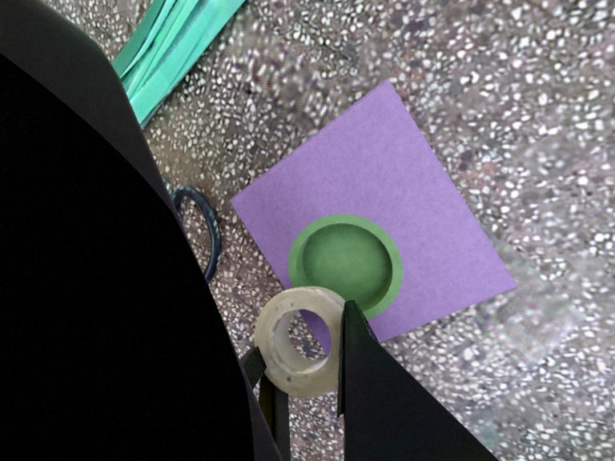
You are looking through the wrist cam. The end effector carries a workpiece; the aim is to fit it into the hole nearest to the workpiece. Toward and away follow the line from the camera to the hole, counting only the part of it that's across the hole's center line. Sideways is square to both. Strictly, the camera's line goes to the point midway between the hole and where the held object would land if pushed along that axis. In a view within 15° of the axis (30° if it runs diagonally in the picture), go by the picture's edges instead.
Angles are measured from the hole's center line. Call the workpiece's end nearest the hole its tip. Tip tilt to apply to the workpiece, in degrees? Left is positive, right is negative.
+10°

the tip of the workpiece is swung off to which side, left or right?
right

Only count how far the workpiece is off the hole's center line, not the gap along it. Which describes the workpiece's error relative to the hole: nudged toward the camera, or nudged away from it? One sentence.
It's nudged away from the camera.

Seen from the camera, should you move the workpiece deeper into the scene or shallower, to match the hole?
Shallower

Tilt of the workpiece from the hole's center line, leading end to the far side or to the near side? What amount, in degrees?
18° to the far side

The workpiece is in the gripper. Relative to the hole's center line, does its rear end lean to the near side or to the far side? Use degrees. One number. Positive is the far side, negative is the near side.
-18
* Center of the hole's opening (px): (341, 270)
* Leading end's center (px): (313, 332)
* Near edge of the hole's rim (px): (361, 226)
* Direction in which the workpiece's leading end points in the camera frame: [0.30, 0.19, 0.94]
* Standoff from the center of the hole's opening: 9.3 mm
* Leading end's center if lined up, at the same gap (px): (338, 276)
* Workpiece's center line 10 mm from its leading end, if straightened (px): (307, 345)
